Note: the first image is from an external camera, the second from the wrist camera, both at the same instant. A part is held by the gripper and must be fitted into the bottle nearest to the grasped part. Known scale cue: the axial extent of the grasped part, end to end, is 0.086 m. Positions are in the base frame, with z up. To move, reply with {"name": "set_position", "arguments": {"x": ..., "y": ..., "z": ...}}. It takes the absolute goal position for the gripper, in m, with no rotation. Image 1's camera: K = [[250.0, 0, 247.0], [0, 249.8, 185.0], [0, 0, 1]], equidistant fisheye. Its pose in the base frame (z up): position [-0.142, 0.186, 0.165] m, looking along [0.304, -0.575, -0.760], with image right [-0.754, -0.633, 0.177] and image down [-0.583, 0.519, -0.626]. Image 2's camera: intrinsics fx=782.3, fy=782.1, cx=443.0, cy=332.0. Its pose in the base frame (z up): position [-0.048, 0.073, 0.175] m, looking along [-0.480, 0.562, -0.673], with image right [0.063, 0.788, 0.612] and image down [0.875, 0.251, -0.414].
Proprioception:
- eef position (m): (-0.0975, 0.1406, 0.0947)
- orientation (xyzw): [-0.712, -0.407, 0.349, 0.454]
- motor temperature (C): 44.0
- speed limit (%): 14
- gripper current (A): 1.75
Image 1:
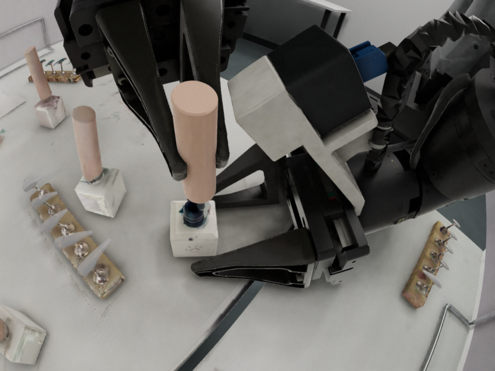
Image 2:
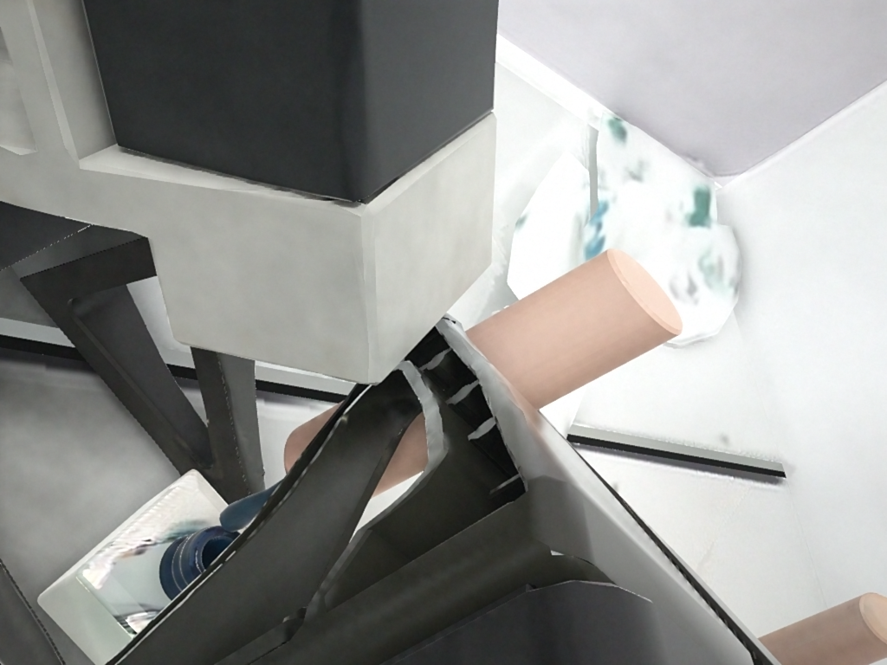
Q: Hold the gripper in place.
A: {"name": "set_position", "arguments": {"x": -0.0975, "y": 0.1406, "z": 0.0947}}
